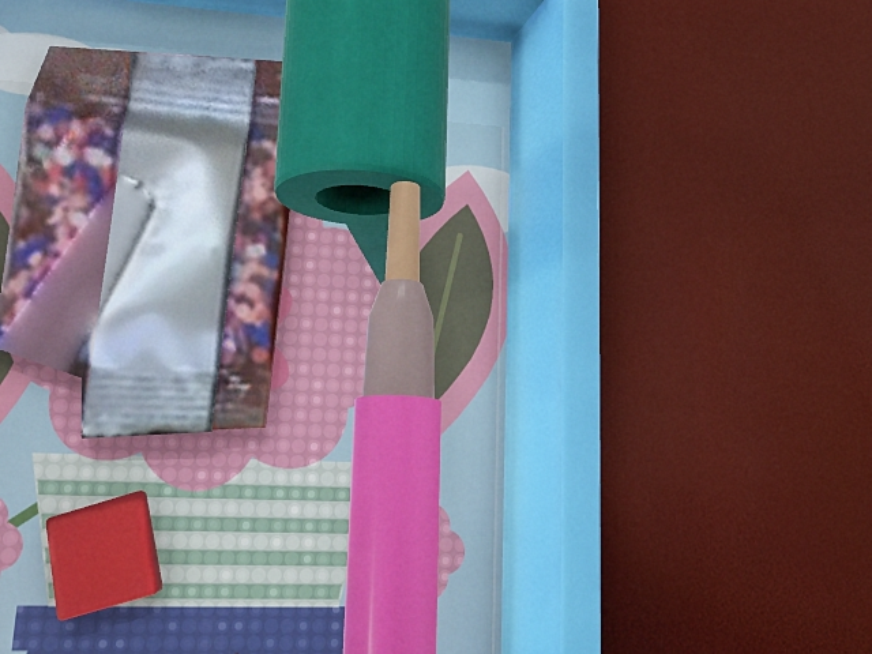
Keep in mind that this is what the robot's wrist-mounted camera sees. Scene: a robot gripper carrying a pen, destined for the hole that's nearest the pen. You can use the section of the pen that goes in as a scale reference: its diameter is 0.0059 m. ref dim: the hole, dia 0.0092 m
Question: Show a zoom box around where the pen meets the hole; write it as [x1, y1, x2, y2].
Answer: [210, 40, 730, 560]
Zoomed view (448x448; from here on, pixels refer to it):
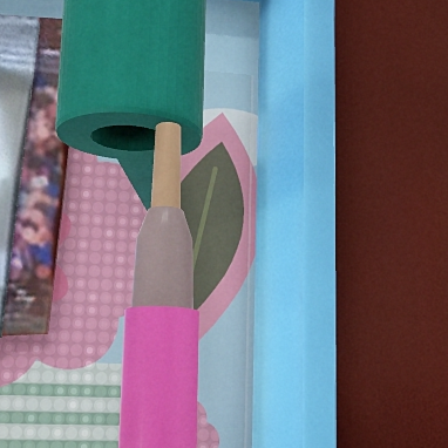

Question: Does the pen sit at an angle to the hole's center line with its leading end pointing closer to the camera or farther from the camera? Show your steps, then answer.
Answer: Leading end at (168, 127)
30 mm back along its center line: (158, 429)
If it were straight, that would be at (157, 427)
The difference has a component of 2.7 px closer to the camera
At about 1.43 px/mm, that's 2.7 / 1.43 = 1.9 mm
Its rear end leans asin(1.9 / 30) = 4° that way, so its leading end points farther from the camera
Answer: farther

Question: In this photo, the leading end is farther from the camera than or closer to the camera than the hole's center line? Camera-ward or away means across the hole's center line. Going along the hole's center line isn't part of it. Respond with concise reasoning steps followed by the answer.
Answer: Leading end at (168, 127), hole at (129, 138)
Gap along the axis ≈ 2.0 mm
Pushed straight in, it lands at (169, 109)
Its miss has a component of 31.8 px closer to the camera
Scale that way ≈ 3.15 px/mm
Offset = 31.8 / 3.15 = 10.1 mm
Answer: closer
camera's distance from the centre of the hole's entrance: 7.5 cm
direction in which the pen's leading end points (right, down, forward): [0.02, -0.98, 0.22]
